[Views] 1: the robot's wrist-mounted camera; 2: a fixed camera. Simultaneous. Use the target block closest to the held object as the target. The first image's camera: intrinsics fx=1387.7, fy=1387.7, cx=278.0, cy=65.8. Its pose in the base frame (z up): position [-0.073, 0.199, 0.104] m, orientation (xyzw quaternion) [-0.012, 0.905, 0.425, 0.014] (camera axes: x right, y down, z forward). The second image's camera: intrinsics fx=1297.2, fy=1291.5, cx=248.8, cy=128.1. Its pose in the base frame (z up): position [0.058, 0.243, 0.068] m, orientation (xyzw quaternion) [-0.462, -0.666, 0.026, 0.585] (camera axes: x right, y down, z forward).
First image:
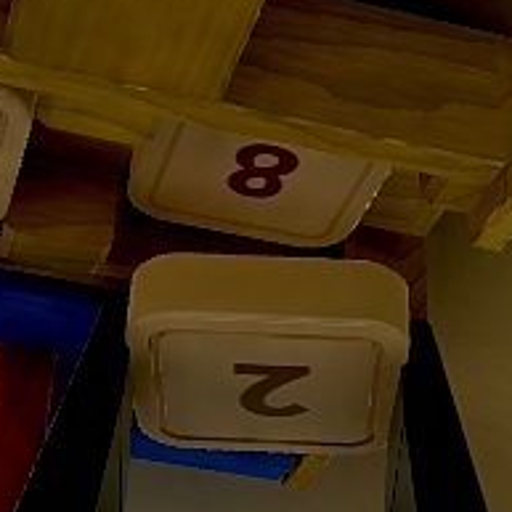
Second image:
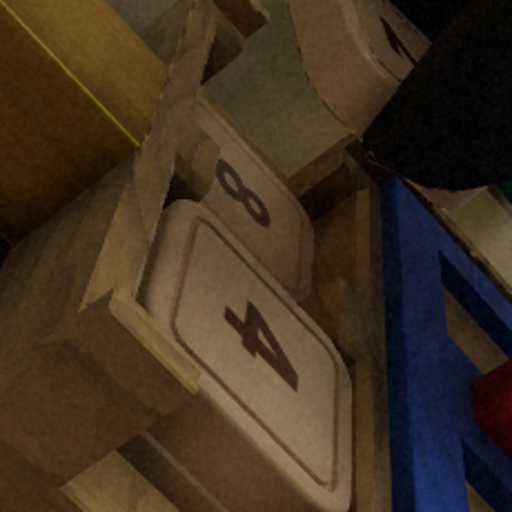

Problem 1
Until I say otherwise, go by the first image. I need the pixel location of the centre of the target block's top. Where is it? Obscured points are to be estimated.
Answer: (262, 173)
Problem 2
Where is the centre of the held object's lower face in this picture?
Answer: (270, 327)
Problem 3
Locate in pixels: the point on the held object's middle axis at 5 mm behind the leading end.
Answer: (267, 369)
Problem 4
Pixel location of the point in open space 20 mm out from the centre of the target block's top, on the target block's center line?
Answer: (254, 327)
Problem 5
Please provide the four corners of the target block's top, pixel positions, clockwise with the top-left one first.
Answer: (171, 73), (422, 127), (339, 257), (117, 214)
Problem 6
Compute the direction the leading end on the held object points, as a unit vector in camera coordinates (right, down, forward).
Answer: [0.04, -0.75, 0.66]
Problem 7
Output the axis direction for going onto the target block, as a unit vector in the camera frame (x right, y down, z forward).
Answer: [0.04, -0.77, 0.64]
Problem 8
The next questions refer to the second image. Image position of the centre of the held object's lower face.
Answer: (365, 96)
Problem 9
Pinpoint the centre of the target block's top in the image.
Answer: (243, 194)
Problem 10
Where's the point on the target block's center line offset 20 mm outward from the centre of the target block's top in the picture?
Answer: (368, 101)
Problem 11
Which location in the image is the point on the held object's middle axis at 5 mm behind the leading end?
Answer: (397, 71)
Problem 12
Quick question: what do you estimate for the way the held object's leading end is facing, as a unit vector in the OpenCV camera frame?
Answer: [-0.73, 0.59, 0.34]
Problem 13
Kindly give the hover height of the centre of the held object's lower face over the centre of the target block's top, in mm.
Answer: 20
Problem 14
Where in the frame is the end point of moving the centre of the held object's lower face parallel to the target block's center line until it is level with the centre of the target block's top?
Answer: (243, 187)
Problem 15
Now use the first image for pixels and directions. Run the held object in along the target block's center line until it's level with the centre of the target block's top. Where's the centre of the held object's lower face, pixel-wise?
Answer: (276, 175)
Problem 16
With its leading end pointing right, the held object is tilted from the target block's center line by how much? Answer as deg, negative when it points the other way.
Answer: 0
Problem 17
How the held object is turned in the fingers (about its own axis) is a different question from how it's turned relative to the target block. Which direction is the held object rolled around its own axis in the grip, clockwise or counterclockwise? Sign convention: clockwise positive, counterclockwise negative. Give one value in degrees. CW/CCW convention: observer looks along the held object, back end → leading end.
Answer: -2
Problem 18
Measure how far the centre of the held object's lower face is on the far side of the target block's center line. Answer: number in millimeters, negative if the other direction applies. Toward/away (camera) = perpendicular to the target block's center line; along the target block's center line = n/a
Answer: 0
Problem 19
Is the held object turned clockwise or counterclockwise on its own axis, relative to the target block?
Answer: Counterclockwise
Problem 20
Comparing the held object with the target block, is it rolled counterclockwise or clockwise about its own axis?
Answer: Counterclockwise
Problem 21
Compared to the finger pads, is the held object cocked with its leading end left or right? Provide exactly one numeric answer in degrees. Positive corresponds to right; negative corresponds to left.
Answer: 0
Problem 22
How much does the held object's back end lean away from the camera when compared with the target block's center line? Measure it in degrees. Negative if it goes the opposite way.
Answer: -2
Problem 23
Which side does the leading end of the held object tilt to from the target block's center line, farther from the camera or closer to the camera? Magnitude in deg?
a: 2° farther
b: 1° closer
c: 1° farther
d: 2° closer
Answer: a
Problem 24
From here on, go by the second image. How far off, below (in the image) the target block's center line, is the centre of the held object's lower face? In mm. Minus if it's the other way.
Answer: -1
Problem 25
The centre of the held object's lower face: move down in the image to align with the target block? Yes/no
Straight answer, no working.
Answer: Yes
